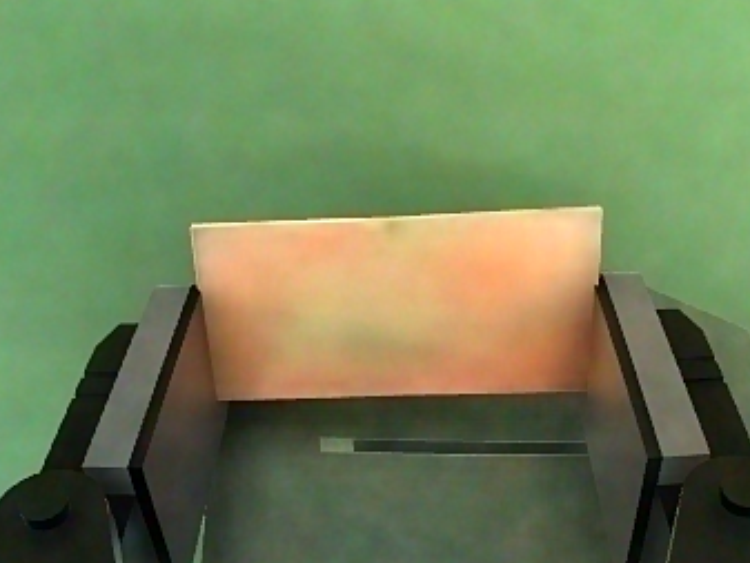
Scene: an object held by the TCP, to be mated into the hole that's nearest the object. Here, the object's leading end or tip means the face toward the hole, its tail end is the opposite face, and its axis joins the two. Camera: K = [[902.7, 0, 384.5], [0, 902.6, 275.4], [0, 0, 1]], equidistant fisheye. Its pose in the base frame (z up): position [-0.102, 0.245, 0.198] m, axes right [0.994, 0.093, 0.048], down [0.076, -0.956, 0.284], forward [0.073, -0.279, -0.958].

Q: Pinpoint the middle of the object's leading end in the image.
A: [399, 397]
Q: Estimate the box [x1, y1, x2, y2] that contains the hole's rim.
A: [352, 438, 693, 453]
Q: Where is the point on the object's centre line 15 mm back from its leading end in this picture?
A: [391, 296]
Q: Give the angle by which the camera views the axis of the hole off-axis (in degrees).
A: 39
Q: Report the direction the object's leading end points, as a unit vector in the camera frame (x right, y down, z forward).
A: [0.08, 0.91, 0.41]
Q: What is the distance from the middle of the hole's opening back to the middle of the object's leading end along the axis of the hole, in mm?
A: 12
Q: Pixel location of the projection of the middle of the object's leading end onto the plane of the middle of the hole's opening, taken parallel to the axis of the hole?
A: [389, 449]
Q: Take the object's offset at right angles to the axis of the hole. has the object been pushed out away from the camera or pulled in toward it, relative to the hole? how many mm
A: pulled in toward the camera, 7 mm
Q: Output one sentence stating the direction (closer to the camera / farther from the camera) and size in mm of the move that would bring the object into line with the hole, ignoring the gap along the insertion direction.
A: Move it 7 mm farther from the camera.
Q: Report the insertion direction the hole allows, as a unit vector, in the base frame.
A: [0.00, -0.90, -0.44]
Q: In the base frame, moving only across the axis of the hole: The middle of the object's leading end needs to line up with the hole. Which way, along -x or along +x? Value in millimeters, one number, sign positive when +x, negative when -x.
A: 21
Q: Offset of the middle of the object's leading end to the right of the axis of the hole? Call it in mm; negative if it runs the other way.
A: -20
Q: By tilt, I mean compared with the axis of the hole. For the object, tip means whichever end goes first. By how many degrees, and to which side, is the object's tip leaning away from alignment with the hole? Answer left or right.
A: 15 degrees, right
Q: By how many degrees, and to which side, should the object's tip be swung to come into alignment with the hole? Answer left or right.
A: 15 degrees, left
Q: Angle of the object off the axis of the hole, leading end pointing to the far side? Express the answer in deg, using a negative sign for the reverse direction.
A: -15
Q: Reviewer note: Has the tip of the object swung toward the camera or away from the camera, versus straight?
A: The tip has swung 15° toward the camera.
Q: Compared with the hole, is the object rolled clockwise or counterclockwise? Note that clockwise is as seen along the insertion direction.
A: clockwise
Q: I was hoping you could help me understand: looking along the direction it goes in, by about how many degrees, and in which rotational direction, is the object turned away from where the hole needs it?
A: 6° clockwise
